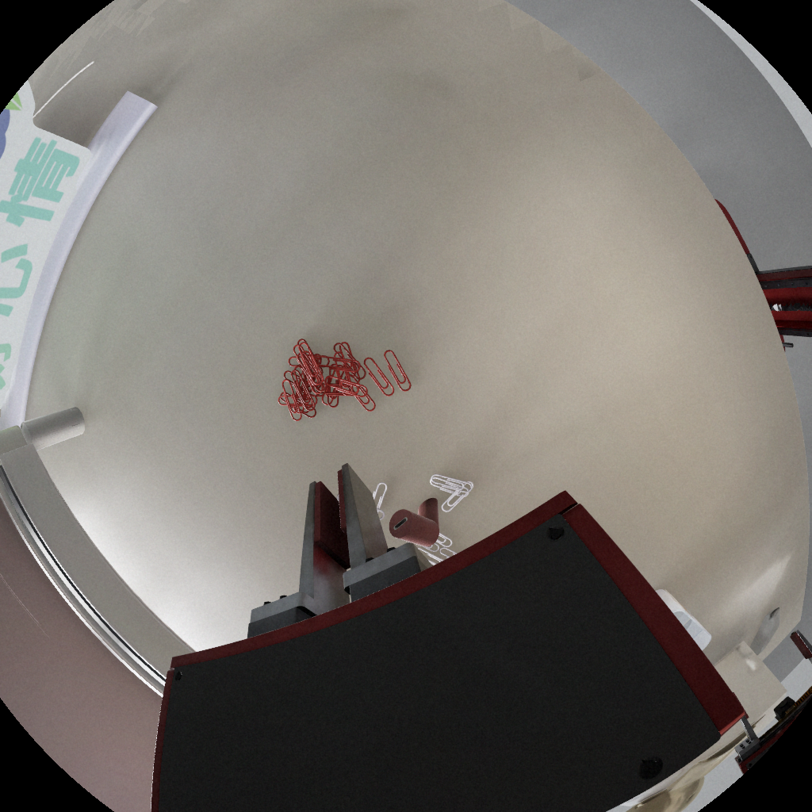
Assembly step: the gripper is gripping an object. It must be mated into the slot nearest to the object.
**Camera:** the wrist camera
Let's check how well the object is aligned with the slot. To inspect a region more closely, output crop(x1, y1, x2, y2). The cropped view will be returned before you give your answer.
crop(340, 490, 440, 590)
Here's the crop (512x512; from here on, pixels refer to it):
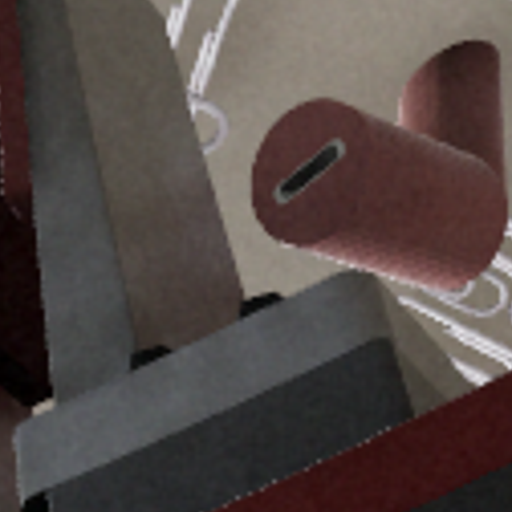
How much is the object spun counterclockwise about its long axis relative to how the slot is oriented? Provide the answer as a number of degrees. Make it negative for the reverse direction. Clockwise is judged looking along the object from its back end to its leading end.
+2.5
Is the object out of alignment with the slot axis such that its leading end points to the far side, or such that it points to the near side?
near side
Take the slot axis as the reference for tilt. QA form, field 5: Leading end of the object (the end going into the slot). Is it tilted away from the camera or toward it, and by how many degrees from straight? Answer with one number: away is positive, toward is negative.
-16.6°
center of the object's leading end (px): (223, 142)
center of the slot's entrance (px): (309, 171)
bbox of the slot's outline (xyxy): [280, 144, 338, 199]
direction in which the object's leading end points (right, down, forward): [0.77, 0.51, 0.38]
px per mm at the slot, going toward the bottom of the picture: 8.7
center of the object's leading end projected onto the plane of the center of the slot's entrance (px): (307, 173)
